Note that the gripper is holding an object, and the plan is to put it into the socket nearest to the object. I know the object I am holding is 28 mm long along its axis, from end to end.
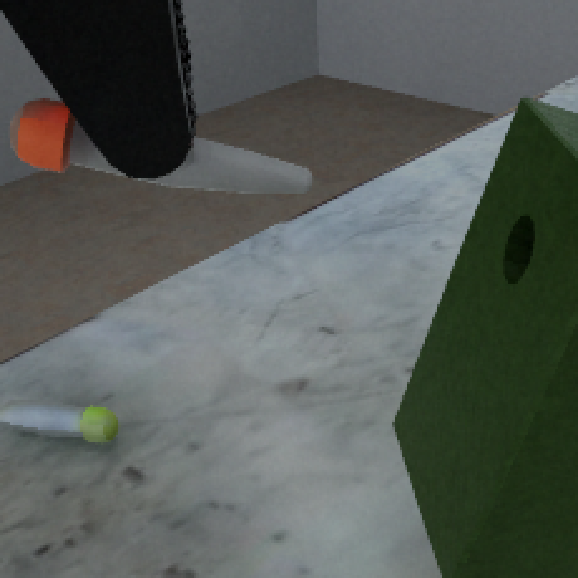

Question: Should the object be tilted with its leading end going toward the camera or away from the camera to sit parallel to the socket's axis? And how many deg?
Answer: Away, 1°

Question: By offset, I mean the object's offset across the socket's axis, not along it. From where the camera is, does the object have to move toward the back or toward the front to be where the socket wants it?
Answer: front

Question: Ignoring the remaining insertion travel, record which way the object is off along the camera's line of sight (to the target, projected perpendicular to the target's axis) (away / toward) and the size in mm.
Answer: Away, 3 mm

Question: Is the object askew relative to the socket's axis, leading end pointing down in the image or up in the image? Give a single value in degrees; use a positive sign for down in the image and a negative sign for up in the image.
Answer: -6

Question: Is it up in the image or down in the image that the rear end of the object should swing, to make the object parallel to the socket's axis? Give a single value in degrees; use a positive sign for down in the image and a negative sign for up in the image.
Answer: -6
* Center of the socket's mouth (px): [518, 249]
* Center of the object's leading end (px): [310, 181]
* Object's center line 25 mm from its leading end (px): [38, 133]
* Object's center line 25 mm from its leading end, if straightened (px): [44, 103]
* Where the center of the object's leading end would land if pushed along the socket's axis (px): [509, 232]
